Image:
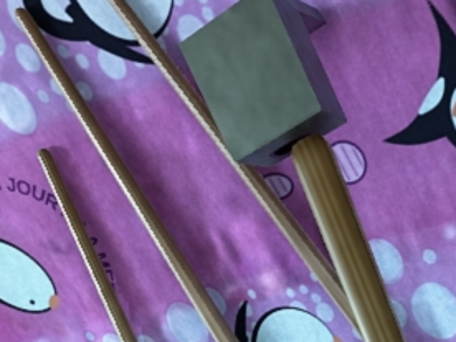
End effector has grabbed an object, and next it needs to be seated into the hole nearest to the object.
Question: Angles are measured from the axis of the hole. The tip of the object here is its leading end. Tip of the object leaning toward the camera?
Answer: No
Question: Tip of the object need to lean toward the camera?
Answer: Yes
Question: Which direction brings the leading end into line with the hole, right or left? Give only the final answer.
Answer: left
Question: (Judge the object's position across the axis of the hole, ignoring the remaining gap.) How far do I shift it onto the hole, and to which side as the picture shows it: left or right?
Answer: 3 mm to the left
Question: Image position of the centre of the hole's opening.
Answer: (294, 144)
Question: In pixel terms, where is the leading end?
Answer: (306, 140)
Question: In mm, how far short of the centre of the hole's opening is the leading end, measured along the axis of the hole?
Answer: 2 mm
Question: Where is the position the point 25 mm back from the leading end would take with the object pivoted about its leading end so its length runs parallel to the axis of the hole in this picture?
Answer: (348, 231)
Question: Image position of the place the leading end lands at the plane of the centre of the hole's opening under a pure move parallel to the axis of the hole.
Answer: (303, 134)
